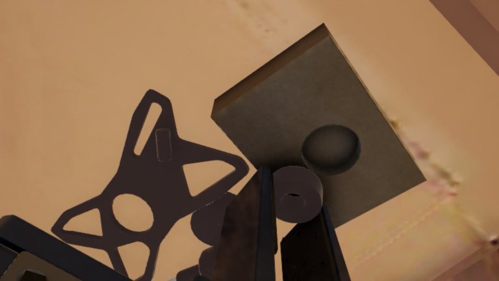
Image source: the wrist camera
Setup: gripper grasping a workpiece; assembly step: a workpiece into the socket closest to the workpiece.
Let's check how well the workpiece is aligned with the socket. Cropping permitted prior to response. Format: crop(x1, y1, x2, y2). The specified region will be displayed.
crop(200, 30, 440, 270)
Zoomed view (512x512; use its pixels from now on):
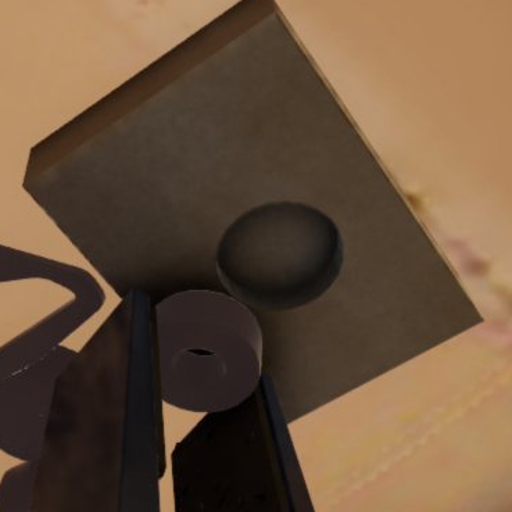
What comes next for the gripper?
Tilt the workpiece's back end 9° right and 4° closer to the camera, pivoting on its leading end. Shift the workpiece 17 mm right and 12 mm closer to the camera. Then guide it straight in.
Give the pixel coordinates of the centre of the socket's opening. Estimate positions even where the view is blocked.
[279, 257]
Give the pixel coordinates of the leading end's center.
[202, 335]
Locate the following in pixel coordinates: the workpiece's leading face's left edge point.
[145, 338]
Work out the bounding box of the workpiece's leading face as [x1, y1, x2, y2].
[144, 289, 262, 378]
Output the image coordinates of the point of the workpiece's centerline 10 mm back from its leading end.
[198, 369]
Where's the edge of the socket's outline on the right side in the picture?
[343, 246]
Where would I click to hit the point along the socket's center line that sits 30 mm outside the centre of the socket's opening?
[304, 352]
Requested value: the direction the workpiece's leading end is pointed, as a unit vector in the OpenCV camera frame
[0.16, -0.57, 0.81]
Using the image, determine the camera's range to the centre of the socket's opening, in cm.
18.3 cm
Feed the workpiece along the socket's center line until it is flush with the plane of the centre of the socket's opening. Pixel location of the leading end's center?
[201, 325]
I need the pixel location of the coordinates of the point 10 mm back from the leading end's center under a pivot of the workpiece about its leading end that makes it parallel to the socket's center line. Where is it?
[206, 366]
